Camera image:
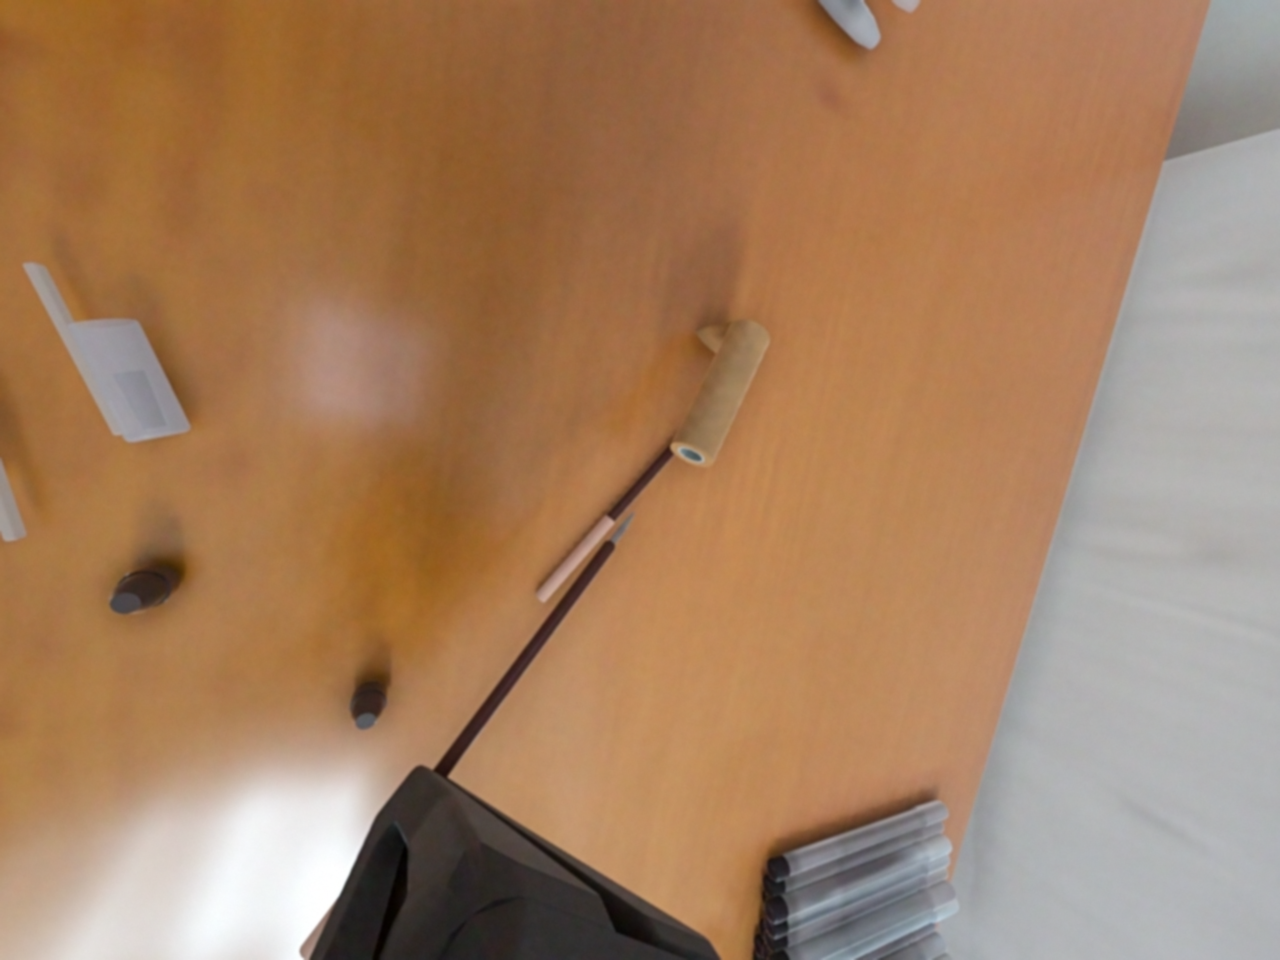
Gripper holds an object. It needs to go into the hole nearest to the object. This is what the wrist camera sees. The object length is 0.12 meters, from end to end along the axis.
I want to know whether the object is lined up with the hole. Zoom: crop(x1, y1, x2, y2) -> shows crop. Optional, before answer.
crop(510, 390, 750, 630)
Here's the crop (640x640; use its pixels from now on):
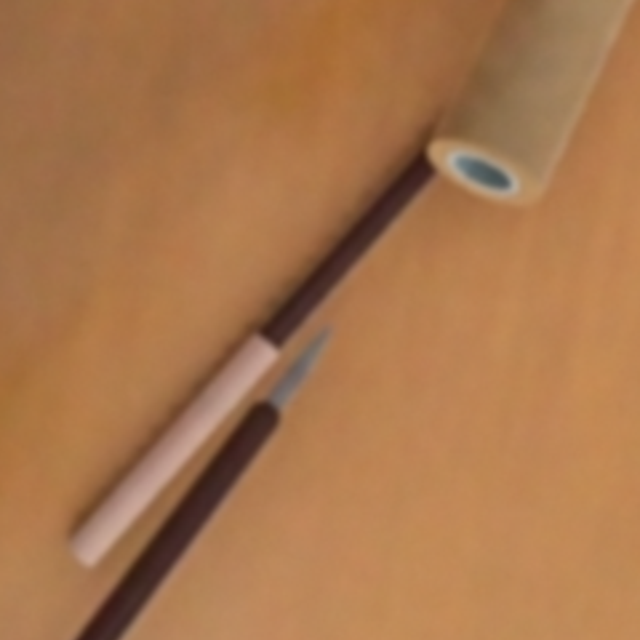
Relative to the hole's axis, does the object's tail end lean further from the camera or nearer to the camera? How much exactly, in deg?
nearer, 1°
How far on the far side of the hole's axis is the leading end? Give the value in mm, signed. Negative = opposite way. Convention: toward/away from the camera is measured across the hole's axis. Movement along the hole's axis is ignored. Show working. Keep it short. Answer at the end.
Leading end at (332, 324), hole at (482, 173)
Gap along the axis ≈ 20.6 mm
Pushed straight in, it lands at (413, 164)
Its miss has a component of 22.7 px further from the camera
Scale that way ≈ 3.24 px/mm
Offset = 22.7 / 3.24 = 7.0 mm
Answer: 7.0
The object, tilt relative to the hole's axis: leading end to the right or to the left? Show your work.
Leading end at (332, 324)
30 mm back along its center line: (159, 556)
If it were straight, that would be at (202, 582)
The difference has a component of 49.5 px to the left
At about 9.85 px/mm, that's 49.5 / 9.85 = 5.0 mm
Its tail end leans asin(5.0 / 30) = 10° that way, so its leading end points to the right
Answer: right
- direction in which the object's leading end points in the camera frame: [0.58, -0.76, 0.28]
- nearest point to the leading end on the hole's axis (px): (401, 342)
